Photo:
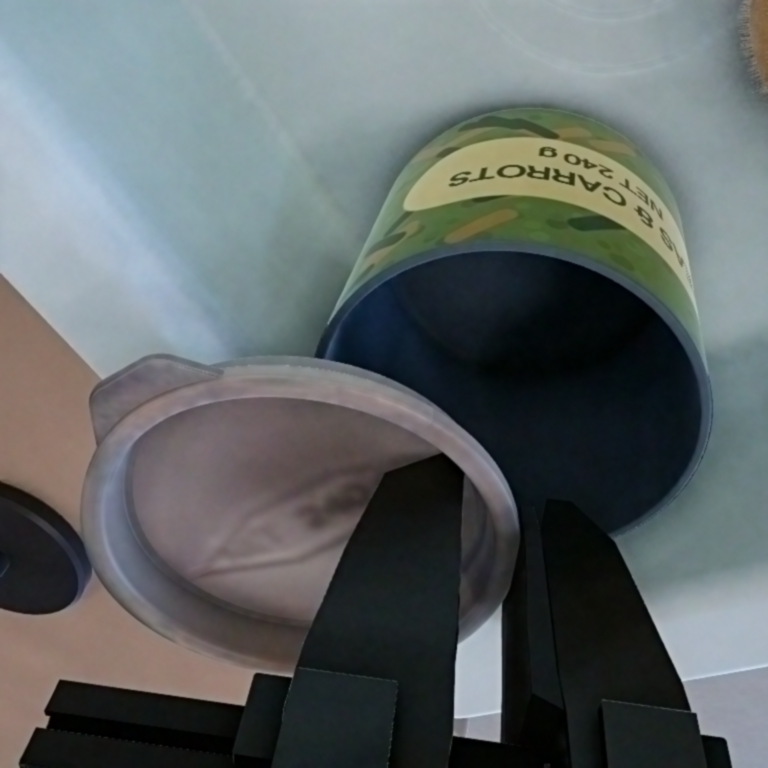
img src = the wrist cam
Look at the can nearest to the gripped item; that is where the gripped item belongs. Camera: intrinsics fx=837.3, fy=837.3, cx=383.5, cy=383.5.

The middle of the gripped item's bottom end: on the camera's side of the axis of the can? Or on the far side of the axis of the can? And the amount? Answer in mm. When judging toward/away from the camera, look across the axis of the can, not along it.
Far side, 13 mm
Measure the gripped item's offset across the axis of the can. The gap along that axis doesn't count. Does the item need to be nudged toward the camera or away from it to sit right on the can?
Toward it
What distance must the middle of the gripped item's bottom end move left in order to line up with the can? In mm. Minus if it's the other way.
-26
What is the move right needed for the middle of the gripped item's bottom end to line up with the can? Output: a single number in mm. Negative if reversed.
26
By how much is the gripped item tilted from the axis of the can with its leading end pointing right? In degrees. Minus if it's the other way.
-10
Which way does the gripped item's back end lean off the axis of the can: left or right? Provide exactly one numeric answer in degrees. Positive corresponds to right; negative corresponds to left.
10
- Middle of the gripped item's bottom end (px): x=306, y=505
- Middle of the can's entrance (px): x=501, y=419
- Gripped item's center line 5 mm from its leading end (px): x=302, y=530
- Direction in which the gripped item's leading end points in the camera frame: [0.03, -0.62, 0.78]
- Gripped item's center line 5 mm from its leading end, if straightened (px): x=297, y=528
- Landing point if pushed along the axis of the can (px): x=333, y=435
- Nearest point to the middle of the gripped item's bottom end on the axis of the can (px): x=491, y=493
